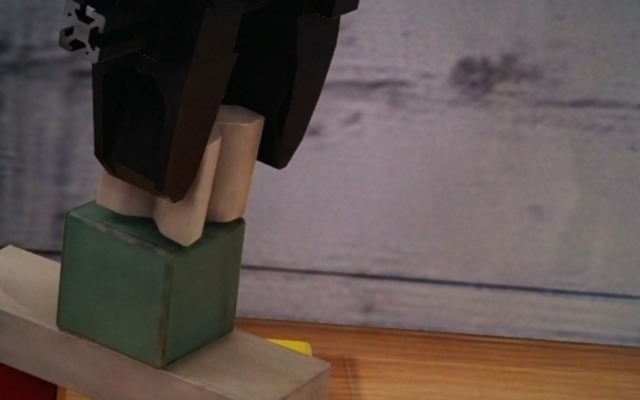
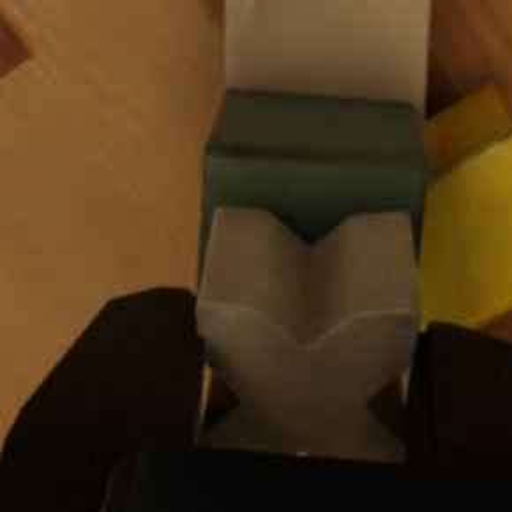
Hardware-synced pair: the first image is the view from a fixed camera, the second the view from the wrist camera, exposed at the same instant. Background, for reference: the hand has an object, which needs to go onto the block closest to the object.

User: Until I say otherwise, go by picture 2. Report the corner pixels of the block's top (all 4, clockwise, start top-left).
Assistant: x=203, y=143, x=432, y=161, x=407, y=373, x=191, y=356
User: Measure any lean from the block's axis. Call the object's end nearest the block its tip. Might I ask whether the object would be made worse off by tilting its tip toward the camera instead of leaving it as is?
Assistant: Yes
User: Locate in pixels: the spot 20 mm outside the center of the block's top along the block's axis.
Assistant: x=306, y=329
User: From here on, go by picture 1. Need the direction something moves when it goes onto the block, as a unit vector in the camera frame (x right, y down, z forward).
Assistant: [-0.12, 0.91, 0.39]
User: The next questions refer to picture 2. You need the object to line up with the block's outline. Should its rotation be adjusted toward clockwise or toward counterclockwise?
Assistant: It should be adjusted toward clockwise.
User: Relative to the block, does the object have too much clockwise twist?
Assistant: No.
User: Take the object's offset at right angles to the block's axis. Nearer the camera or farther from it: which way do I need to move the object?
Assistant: Nearer the camera.
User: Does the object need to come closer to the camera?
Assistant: Yes.
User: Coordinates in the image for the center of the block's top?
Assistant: x=308, y=261
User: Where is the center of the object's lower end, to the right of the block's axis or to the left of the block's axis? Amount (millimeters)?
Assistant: right, 0.2 mm
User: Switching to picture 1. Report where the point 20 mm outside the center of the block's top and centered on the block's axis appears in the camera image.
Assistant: x=165, y=129
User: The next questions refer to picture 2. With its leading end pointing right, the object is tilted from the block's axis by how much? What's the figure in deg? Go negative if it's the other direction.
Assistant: 1
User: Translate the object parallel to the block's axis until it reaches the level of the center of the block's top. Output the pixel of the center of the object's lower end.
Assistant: x=309, y=286
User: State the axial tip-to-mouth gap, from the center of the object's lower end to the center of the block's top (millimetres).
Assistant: 2.1 mm
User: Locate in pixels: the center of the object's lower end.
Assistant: x=309, y=293
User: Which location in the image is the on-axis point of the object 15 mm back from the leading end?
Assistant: x=306, y=356
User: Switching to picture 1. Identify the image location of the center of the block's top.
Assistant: x=156, y=213
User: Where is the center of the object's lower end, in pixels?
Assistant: x=171, y=209
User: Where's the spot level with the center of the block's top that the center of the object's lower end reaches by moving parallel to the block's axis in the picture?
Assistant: x=170, y=217
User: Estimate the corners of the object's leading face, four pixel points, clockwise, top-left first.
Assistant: x=93, y=203, x=157, y=172, x=247, y=215, x=185, y=248
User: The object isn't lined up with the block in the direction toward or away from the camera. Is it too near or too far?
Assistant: Too near
